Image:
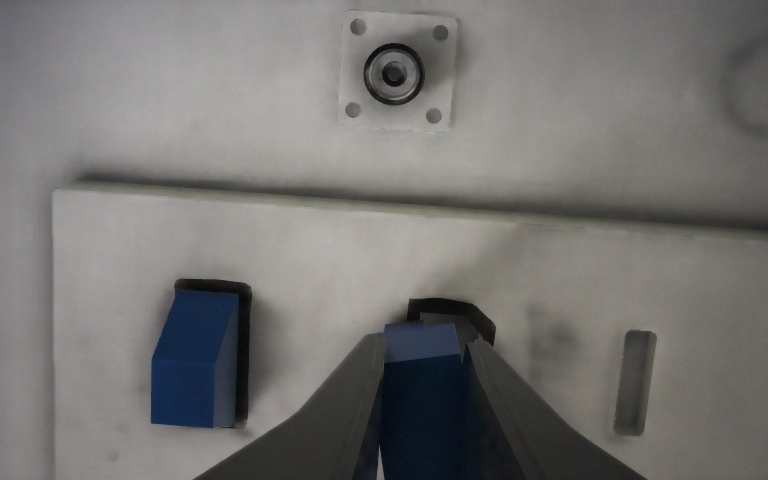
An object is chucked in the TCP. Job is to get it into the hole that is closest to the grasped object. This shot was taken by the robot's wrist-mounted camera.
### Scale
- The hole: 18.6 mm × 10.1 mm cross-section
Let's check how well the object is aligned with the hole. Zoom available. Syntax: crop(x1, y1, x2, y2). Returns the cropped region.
crop(310, 190, 580, 460)
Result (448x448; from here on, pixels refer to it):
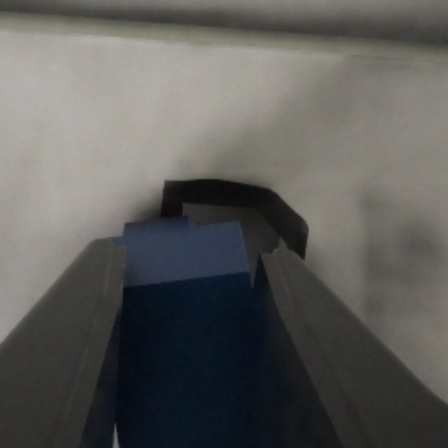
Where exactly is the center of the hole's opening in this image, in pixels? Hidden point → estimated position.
(228, 301)
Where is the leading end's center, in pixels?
(185, 308)
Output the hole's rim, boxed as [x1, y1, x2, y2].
[169, 202, 286, 395]
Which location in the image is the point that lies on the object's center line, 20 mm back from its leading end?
(189, 387)
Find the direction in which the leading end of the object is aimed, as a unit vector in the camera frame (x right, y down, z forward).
[0.03, -0.17, 0.99]
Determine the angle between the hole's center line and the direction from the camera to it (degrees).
20 degrees
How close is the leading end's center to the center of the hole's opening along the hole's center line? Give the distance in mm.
2 mm
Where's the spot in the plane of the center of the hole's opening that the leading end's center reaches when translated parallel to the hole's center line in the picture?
(185, 301)
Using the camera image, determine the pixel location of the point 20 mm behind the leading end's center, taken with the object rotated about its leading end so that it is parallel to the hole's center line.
(187, 398)
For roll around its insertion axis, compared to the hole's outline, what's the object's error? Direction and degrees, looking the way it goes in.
Counterclockwise 12°
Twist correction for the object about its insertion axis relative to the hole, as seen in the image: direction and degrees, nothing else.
clockwise 12°
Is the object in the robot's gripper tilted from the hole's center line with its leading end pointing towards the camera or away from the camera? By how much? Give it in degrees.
away, 2 degrees
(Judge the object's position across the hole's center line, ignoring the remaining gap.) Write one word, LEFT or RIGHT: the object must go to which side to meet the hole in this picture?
RIGHT
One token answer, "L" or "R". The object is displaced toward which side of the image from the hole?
L
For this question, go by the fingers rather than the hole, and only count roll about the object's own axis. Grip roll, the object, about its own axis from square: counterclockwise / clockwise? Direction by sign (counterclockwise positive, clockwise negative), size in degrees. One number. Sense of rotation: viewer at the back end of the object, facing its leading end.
11
